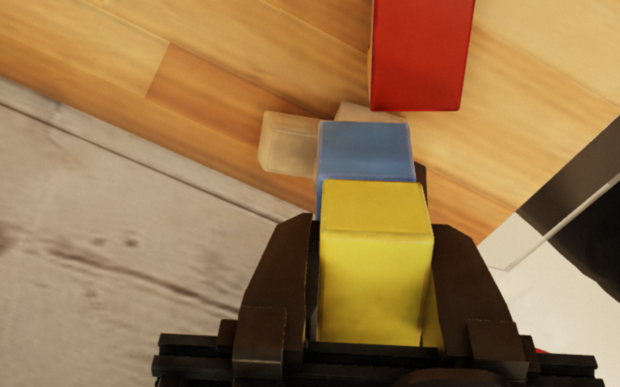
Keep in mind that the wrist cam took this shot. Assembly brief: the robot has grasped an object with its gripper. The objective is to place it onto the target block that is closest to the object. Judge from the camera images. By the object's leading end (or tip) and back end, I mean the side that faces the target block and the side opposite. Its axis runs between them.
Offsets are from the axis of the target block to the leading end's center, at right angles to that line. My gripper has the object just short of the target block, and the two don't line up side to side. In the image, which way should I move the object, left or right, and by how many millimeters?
Left, 1.7 mm
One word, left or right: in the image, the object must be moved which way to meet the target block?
left
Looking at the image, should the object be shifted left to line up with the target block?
Yes
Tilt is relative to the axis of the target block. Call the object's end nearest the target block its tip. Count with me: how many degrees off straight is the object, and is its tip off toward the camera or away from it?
10.5 degrees, away from the camera.
